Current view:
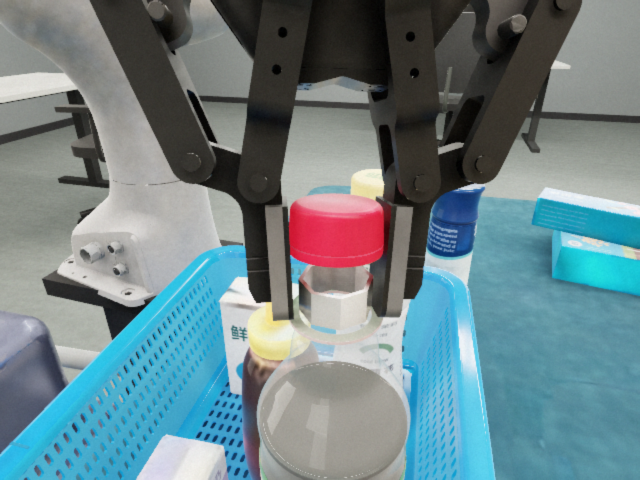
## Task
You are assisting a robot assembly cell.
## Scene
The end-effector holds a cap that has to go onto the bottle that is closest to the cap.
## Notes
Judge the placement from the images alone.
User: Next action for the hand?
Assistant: Swing the cap's top 8 degrees toward the camera, pivoting on its leading end. Then slide it straight on.

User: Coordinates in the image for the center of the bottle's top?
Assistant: [336, 277]

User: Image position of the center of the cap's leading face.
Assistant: [335, 250]

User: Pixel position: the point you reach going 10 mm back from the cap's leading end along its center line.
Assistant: [336, 220]

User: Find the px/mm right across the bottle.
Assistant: 3.0

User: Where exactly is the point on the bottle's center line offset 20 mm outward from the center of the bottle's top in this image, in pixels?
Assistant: [337, 223]

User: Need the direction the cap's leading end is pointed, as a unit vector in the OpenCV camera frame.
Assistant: [-0.02, 0.95, 0.32]

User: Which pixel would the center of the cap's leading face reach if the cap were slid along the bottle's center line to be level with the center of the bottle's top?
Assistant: [334, 277]

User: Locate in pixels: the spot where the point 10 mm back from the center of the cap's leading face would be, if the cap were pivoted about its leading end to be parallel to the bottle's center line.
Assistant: [335, 222]

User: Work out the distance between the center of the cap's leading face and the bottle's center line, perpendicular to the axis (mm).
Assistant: 0.6
